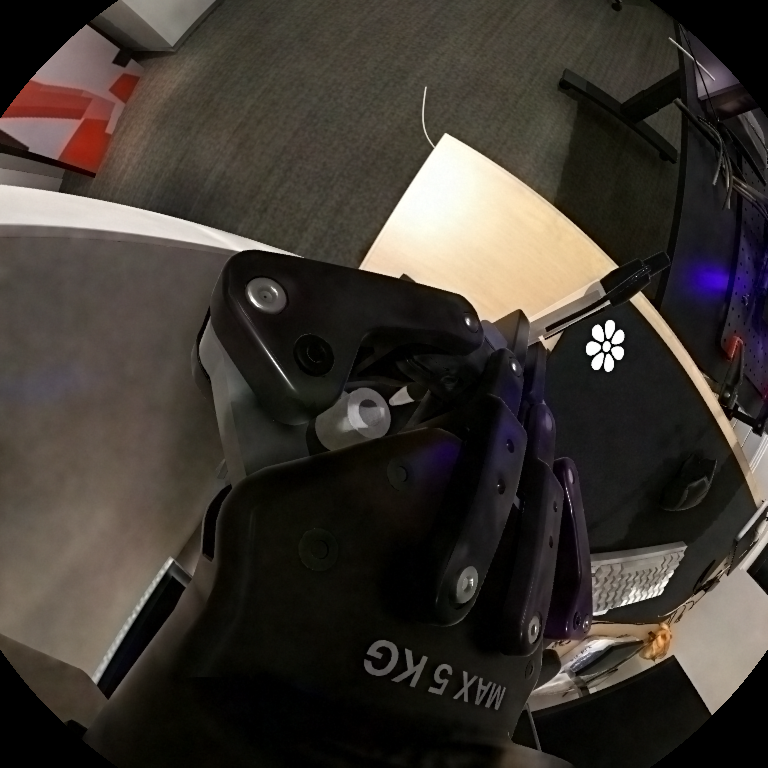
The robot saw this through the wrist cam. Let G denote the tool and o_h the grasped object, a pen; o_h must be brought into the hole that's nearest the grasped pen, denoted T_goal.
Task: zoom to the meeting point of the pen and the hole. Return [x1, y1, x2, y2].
[310, 360, 420, 470]
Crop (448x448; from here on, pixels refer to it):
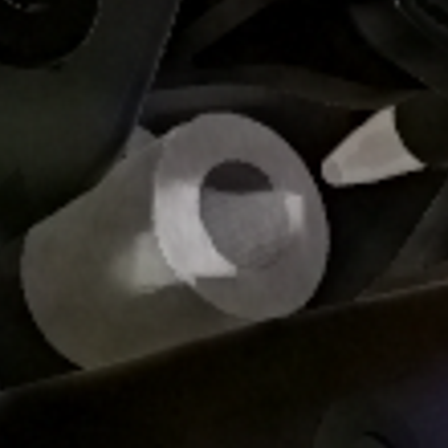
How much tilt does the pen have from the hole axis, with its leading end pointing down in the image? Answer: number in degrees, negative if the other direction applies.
0
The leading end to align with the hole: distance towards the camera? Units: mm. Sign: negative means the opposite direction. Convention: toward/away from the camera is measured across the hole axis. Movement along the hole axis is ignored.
-3.7
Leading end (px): [331, 172]
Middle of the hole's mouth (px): [245, 214]
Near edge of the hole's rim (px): [205, 234]
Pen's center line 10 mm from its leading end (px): [384, 146]
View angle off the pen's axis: 47°
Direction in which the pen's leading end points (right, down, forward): [-0.64, 0.36, 0.68]
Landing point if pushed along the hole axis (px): [227, 222]
